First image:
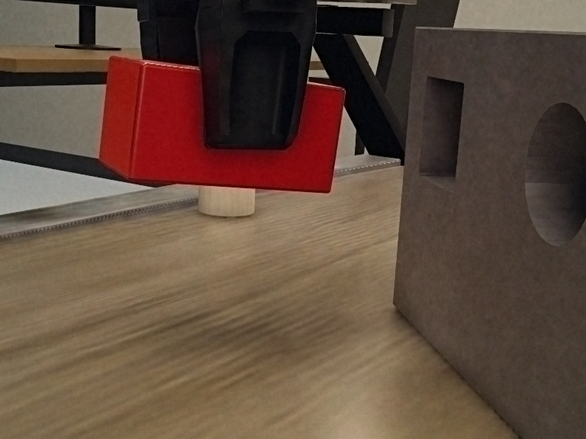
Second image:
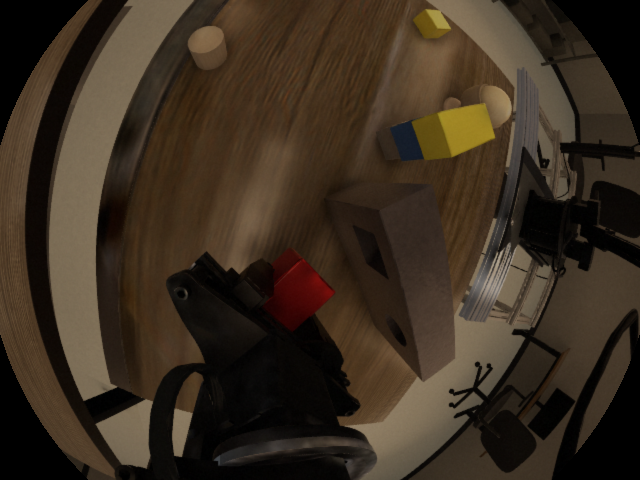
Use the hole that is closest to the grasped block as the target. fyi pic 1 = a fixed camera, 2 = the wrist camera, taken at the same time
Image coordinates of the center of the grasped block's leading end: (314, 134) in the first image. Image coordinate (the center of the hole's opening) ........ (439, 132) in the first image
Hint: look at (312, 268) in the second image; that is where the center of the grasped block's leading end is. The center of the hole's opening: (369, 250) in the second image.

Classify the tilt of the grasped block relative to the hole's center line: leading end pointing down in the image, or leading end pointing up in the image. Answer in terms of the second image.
up
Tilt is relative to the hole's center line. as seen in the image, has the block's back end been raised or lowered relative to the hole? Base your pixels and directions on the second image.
it's been lowered.
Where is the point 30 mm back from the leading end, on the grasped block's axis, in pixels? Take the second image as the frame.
(277, 301)
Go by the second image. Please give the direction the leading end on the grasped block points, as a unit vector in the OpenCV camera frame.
[0.72, -0.68, 0.13]
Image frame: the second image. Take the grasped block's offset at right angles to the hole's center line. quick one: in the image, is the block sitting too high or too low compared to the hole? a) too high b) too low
a
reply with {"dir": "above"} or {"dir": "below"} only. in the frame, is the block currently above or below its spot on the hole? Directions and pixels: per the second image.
{"dir": "above"}
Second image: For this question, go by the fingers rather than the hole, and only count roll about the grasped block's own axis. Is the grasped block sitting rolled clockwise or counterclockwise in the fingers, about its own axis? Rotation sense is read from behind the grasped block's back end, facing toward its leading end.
clockwise
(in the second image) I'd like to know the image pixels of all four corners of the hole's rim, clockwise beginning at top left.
(351, 224), (374, 234), (389, 280), (366, 263)
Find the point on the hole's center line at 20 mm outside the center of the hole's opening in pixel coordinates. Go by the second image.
(342, 265)
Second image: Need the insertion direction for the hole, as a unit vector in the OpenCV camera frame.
[0.89, -0.44, 0.14]
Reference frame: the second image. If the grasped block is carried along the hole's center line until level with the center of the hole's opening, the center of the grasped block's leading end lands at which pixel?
(364, 241)
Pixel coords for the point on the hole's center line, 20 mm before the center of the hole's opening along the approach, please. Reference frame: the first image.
(376, 130)
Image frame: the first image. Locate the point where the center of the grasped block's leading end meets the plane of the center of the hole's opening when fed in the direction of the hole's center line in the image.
(431, 138)
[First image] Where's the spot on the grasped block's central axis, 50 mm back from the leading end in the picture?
(157, 119)
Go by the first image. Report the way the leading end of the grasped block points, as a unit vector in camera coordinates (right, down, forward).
[0.88, 0.04, 0.47]
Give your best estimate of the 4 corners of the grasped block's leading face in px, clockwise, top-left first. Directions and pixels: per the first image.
(298, 79), (348, 88), (332, 194), (285, 175)
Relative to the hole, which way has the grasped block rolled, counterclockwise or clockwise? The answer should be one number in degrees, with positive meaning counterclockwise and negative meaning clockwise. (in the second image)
0
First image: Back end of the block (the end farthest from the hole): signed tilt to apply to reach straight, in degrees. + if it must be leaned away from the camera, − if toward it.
17°
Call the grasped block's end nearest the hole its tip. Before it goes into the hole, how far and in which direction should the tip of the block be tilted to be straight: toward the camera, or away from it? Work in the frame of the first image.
17° toward the camera
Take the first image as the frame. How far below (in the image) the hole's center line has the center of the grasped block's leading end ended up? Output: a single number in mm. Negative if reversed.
1.9
